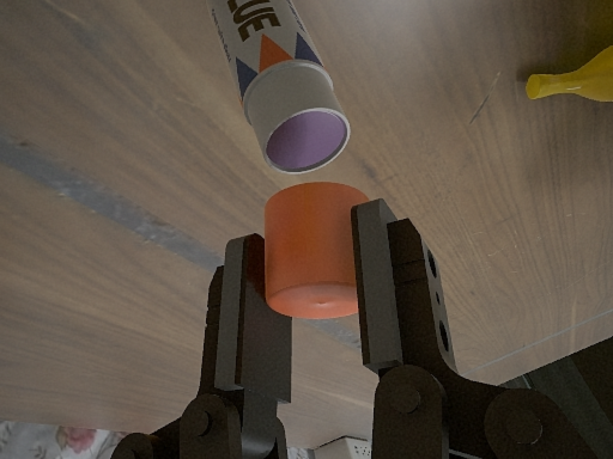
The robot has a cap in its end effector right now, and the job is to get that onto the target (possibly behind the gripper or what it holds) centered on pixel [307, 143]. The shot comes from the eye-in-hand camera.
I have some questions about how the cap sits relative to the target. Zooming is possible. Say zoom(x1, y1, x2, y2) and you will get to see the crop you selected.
zoom(160, 50, 500, 390)
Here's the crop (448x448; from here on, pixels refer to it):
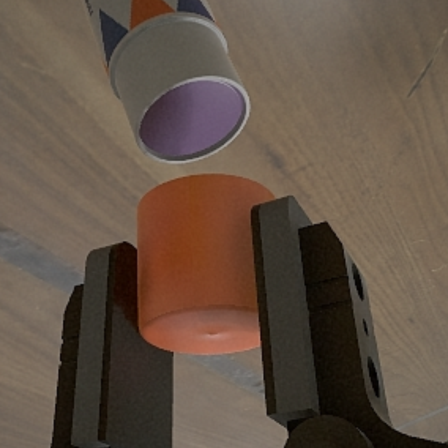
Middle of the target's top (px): [193, 123]
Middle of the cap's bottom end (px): [206, 211]
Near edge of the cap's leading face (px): [190, 174]
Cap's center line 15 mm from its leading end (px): [210, 282]
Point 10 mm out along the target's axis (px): [208, 159]
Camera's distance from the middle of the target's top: 14.4 cm
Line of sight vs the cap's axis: 61°
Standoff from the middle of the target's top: 19.8 mm
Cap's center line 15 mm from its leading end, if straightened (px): [232, 275]
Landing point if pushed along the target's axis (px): [177, 137]

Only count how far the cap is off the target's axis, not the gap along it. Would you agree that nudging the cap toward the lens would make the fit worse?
No

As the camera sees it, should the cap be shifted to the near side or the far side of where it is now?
the near side

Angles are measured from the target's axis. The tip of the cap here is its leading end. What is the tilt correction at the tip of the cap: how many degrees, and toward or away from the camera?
2° away from the camera

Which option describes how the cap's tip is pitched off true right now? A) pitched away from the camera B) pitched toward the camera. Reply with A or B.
B
